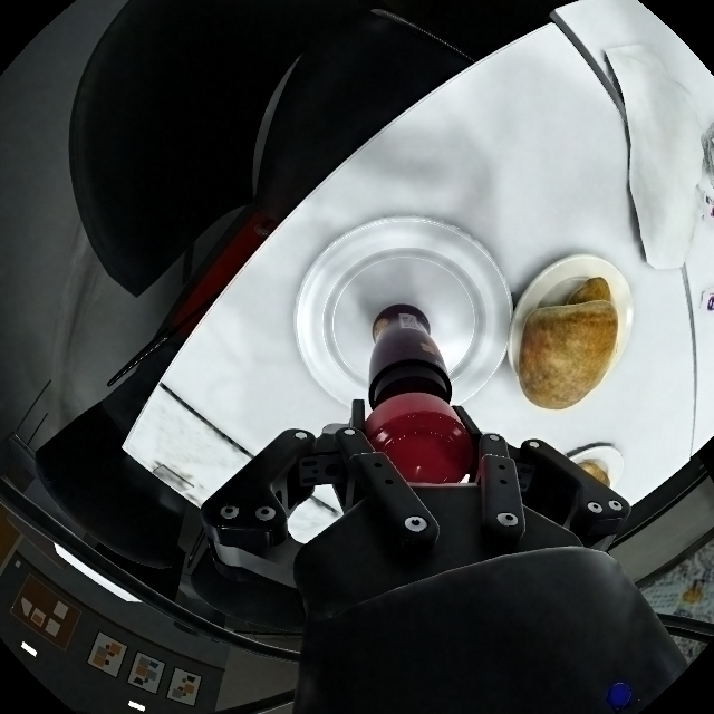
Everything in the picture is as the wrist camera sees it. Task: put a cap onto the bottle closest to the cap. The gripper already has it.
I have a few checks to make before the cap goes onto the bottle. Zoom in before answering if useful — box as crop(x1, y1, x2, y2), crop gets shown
crop(290, 340, 490, 540)
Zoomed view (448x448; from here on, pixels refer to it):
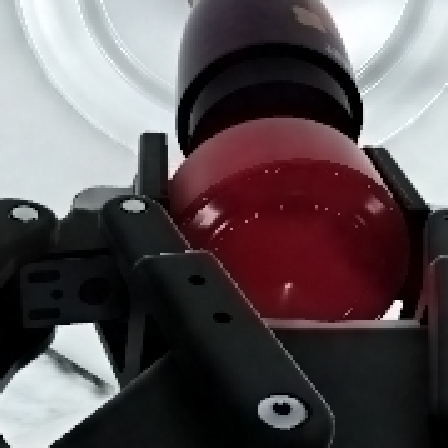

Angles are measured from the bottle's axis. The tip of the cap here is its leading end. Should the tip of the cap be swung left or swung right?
It should be swung right.

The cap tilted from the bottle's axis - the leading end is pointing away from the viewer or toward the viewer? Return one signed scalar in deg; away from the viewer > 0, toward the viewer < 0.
12

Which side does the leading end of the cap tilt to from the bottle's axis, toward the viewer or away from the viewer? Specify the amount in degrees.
Away, 12°
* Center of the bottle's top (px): (274, 153)
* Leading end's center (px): (272, 220)
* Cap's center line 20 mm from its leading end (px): (286, 272)
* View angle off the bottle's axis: 38°
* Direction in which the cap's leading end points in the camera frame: [0.02, -0.27, 0.96]
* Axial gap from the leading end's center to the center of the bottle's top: 23.7 mm
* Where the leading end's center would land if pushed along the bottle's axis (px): (265, 154)
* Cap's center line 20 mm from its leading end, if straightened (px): (279, 289)
